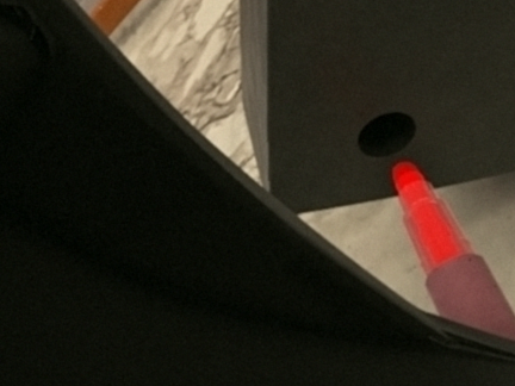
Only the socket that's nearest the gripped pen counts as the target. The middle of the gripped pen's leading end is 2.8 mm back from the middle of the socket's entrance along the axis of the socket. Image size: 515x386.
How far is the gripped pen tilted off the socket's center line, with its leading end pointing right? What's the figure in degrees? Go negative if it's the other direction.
+0.2

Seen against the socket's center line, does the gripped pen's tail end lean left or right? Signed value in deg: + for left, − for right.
+0.2

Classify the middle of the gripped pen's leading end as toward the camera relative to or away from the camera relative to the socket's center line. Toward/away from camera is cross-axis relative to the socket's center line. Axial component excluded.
away

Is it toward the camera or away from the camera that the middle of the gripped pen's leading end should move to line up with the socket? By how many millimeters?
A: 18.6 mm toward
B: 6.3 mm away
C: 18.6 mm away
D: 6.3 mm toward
D

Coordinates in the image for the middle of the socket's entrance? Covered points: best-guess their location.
(387, 135)

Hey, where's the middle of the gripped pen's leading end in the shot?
(401, 164)

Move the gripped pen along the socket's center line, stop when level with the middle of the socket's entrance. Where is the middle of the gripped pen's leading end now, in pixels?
(396, 154)

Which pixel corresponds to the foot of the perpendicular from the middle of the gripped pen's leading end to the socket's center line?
(392, 145)

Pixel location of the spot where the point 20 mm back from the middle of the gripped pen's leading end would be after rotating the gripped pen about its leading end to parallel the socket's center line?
(441, 245)
